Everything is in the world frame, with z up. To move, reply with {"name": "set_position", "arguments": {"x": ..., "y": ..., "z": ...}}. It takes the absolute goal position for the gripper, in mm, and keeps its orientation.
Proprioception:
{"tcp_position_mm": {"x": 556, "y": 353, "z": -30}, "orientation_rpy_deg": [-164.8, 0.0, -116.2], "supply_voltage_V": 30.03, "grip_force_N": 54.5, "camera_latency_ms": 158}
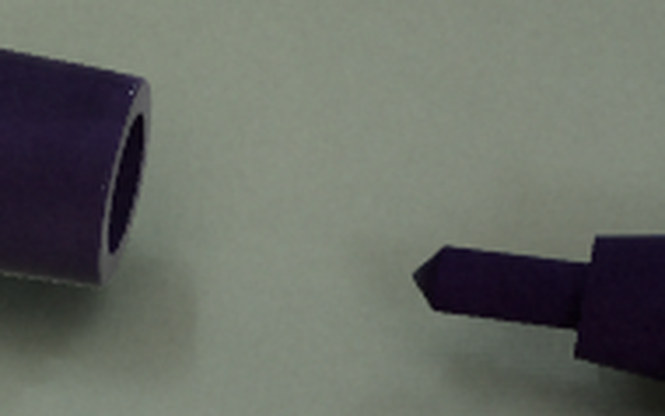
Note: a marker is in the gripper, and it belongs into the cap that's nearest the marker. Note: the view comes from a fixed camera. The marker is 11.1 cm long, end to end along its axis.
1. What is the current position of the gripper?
{"x": 556, "y": 353, "z": -30}
